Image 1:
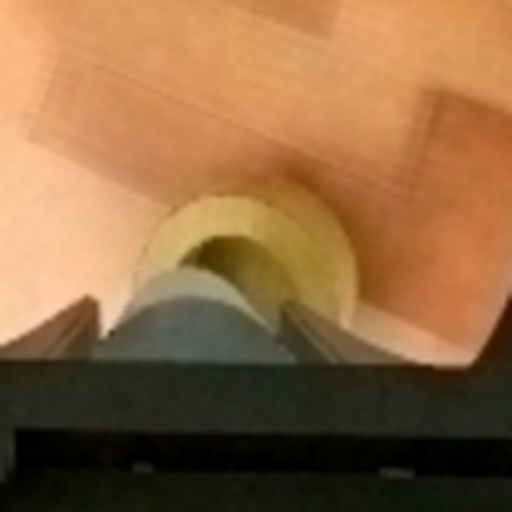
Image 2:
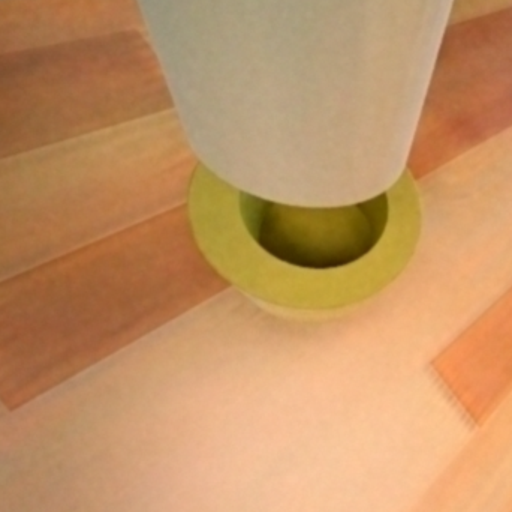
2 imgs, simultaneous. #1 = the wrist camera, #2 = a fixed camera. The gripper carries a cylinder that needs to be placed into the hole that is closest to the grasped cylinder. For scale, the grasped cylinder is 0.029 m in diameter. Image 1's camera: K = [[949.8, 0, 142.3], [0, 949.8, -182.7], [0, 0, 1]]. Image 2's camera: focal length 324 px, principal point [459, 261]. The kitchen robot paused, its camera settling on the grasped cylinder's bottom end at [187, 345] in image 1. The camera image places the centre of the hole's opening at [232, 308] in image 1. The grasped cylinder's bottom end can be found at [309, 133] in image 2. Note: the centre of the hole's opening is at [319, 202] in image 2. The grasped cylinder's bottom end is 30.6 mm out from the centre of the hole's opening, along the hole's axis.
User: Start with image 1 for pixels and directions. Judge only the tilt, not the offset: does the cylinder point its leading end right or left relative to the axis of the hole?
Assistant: left
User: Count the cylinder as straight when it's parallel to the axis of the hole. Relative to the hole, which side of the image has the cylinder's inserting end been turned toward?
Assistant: Left
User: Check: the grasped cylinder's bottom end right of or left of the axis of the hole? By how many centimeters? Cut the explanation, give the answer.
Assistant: left, 0.32 cm
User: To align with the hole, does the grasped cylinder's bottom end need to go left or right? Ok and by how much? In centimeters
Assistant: right, 0.32 cm
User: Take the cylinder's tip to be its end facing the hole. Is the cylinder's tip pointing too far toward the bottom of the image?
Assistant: Yes
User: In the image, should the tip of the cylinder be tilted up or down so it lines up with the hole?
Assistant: up
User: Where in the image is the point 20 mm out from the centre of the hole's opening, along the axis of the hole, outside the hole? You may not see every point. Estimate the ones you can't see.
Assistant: [213, 331]
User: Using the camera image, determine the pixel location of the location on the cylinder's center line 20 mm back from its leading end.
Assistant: [188, 358]
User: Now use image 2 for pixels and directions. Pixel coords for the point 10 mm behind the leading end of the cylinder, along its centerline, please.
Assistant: [309, 66]
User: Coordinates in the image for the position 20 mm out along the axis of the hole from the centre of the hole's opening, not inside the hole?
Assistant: [320, 156]
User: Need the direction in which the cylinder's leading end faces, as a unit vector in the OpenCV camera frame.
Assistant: [-0.35, 0.53, 0.77]
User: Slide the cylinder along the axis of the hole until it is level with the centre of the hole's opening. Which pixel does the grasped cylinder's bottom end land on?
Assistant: [312, 212]
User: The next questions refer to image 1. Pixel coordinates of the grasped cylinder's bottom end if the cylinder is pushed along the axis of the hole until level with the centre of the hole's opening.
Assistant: [219, 308]
